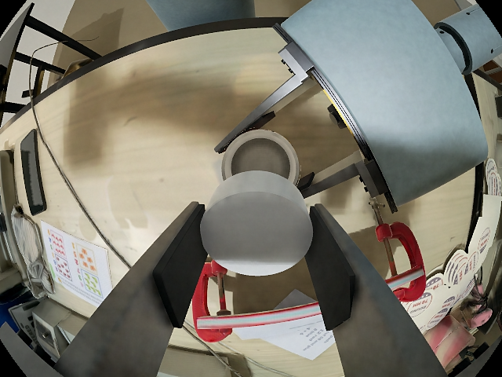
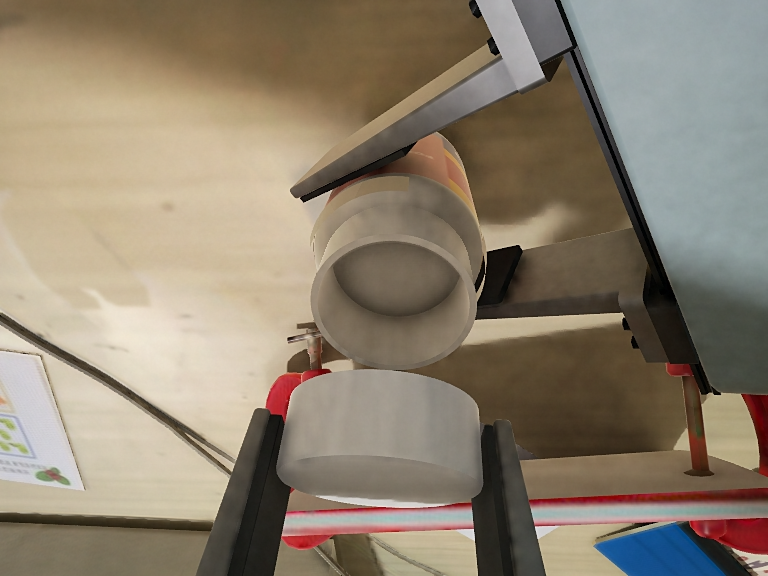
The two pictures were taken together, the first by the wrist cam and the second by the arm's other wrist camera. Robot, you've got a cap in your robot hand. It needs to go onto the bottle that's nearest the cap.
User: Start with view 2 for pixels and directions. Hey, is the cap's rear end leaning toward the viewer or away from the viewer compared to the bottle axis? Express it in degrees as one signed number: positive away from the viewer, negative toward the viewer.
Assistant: 20

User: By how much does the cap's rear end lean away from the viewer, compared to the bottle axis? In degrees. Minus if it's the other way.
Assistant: 20

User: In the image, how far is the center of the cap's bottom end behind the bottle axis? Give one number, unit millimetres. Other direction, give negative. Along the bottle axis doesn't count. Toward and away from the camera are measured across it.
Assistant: 24.6

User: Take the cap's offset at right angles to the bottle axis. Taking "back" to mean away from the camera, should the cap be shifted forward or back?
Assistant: forward

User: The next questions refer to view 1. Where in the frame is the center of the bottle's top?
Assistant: (260, 168)

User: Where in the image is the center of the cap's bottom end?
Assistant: (257, 216)

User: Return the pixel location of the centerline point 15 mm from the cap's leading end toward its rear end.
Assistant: (256, 234)

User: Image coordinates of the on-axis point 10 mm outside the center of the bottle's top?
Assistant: (260, 169)

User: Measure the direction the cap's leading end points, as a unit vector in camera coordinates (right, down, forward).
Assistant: [0.05, -0.46, 0.88]

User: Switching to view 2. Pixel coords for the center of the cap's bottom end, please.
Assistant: (383, 411)

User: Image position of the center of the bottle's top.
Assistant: (392, 309)

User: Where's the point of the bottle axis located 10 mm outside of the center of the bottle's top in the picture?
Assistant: (391, 331)

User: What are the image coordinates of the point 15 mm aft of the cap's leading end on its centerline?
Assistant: (379, 467)

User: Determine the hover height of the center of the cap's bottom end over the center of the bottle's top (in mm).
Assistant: 15.1 mm

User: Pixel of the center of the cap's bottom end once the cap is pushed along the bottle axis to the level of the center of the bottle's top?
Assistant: (386, 373)

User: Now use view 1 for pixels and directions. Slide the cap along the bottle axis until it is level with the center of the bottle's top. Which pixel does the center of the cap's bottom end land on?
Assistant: (257, 209)
